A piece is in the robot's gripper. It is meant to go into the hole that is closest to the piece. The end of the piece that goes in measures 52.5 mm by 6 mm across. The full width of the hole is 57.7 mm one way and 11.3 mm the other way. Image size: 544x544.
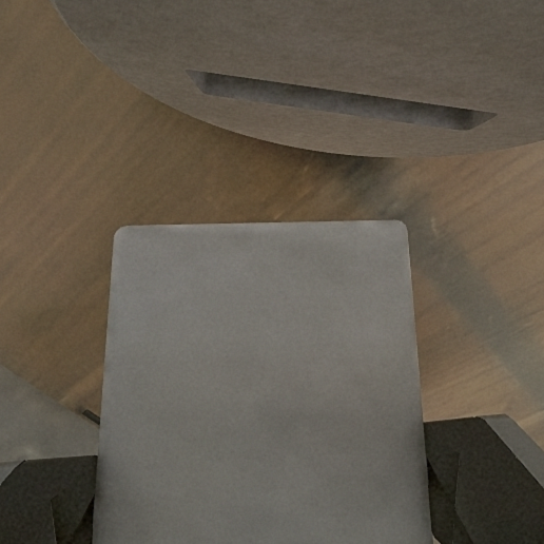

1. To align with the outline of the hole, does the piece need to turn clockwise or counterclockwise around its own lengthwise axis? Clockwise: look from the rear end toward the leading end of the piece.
Counterclockwise

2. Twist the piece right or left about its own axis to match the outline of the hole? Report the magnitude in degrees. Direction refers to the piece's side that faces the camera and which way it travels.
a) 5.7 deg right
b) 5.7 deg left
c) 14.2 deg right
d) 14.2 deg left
b

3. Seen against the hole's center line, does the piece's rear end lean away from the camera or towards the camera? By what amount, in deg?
Towards, 4.8 deg

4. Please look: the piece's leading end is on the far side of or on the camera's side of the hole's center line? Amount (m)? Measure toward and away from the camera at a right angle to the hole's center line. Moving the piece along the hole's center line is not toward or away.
Camera's side, 0.0029 m

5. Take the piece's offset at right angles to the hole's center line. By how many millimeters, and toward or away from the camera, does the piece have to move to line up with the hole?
2.9 mm away from the camera.

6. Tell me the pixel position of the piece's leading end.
[270, 219]

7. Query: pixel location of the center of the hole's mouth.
[338, 103]

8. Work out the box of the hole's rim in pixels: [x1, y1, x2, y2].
[182, 68, 501, 131]

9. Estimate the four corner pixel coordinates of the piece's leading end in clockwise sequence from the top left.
[118, 218], [407, 219], [394, 221], [133, 220]

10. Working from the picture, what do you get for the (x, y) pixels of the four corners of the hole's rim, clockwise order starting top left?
[182, 68], [501, 113], [467, 131], [203, 94]

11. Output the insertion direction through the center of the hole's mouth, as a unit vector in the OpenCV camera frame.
[0.14, -0.99, 0.04]

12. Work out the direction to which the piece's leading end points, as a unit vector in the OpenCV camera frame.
[-0.01, -0.99, 0.12]

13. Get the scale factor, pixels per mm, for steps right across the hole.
5.0

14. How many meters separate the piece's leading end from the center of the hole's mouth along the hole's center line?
0.0247 m

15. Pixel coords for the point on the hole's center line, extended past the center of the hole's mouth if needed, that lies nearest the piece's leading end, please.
[321, 226]
